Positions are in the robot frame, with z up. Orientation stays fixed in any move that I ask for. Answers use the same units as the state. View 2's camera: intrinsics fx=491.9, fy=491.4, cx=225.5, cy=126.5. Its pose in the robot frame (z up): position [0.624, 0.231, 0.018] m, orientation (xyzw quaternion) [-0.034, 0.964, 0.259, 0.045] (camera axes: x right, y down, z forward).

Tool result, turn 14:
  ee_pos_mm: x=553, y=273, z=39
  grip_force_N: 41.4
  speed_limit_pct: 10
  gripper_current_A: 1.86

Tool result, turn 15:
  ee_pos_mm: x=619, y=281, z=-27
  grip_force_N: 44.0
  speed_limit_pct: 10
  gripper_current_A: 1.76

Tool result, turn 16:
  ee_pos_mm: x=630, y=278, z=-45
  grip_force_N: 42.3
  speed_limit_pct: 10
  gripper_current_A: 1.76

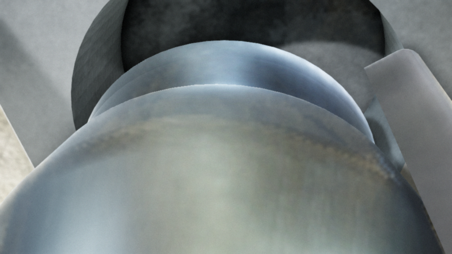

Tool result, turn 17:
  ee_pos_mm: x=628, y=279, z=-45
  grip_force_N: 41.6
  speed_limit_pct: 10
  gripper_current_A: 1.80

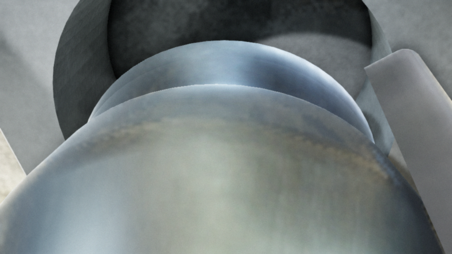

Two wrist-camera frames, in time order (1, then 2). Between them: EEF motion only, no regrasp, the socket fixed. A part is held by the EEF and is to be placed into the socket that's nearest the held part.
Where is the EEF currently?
x=628, y=279, z=-45

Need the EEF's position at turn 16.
x=630, y=278, z=-45
